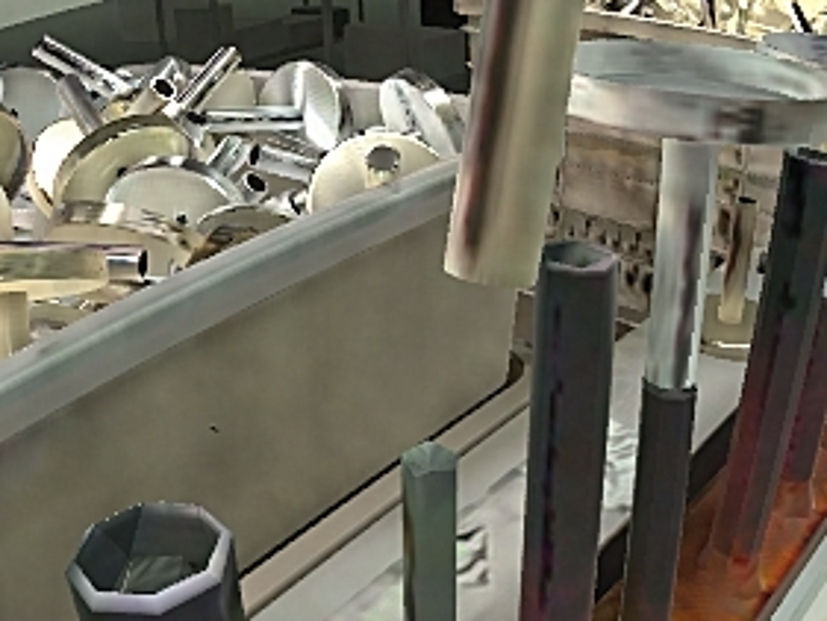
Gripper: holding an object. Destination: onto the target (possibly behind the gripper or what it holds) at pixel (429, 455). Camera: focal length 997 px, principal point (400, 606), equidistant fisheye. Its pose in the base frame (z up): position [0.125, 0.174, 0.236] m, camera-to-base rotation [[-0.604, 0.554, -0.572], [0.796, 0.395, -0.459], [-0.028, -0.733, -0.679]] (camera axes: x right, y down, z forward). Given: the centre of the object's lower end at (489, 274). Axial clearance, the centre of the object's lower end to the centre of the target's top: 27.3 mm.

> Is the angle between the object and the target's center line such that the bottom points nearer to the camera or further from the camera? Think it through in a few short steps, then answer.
If it were straight, the object would be seen about 66° from end-on
It's seen about 77° from end-on
Its upper end leans 77 - 66 = 11° further from the camera, so its bottom points nearer to the camera
Answer: nearer
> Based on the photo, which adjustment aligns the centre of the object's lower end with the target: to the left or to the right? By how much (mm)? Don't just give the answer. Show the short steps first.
Bottom at (489, 274), target at (429, 455)
Gap along the axis ≈ 27.3 mm
Pushed straight on, it lands at (486, 444)
Its miss has a component of 56.4 px to the right
Scale that way ≈ 6.86 px/mm
Offset = 56.4 / 6.86 = 8.2 mm
Answer: 8.2 mm left
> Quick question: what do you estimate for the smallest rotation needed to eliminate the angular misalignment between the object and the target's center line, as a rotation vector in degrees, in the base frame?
[1, 13, 0]
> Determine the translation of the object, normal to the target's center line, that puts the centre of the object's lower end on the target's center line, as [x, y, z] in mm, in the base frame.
[7.1, -5.1, 0.0]
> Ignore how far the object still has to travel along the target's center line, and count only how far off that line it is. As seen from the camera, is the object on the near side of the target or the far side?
far
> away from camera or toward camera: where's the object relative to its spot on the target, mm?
away from camera, 3.0 mm
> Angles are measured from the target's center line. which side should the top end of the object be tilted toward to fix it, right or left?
left
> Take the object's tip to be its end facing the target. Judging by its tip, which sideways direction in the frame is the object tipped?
Left
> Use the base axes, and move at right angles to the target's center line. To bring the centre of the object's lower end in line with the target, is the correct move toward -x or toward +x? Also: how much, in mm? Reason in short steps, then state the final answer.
Move to the right ≈ -8.2 mm, along [-0.56, 0.83, 0.00]
Move further from the camera ≈ -3.0 mm, along [-0.83, -0.56, 0.00]
x: -8.2 × -0.56 + -3.0 × -0.83 = 7.1 mm
Answer: 7.1 mm +x
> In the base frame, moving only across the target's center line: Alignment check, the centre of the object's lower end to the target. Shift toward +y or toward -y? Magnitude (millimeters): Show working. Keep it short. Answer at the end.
Move to the right ≈ -8.2 mm, along [-0.56, 0.83, 0.00]
Move further from the camera ≈ -3.0 mm, along [-0.83, -0.56, 0.00]
y: -8.2 × 0.83 + -3.0 × -0.56 = -5.1 mm
Answer: 5.1 mm -y
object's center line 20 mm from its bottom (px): (514, 127)
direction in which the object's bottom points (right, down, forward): [-0.13, 0.83, 0.54]
